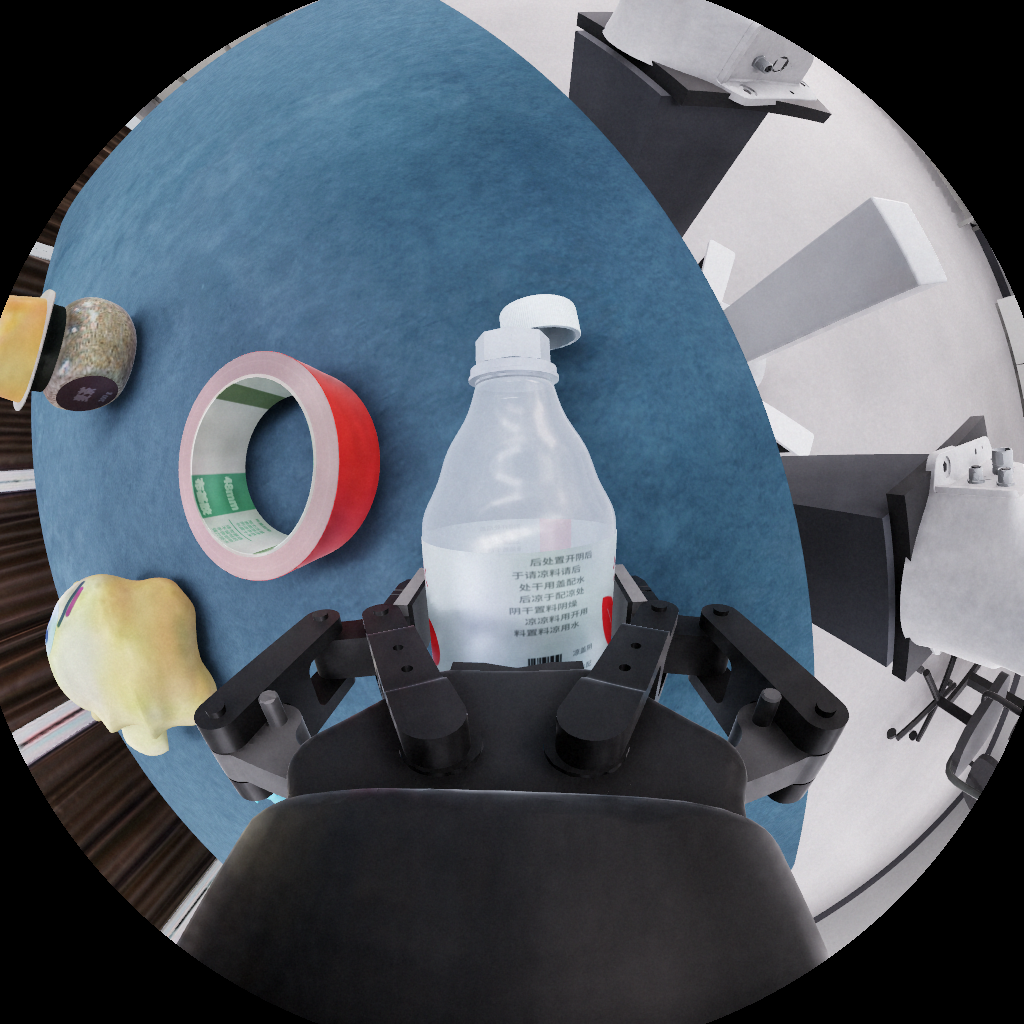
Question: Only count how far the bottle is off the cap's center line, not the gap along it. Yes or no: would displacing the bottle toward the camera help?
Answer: No

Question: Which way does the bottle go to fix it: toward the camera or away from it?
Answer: Away from the camera, 16 mm.

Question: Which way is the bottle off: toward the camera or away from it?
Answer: Toward the camera, 16 mm.

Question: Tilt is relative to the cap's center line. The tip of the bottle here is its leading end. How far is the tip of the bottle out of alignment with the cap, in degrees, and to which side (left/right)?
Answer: 5.9 degrees, right

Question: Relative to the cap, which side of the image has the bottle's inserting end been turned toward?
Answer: Right

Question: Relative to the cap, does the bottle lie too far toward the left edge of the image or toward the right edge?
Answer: It lies too far toward the left edge.

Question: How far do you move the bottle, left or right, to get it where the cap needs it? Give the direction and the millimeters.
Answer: 11 mm right
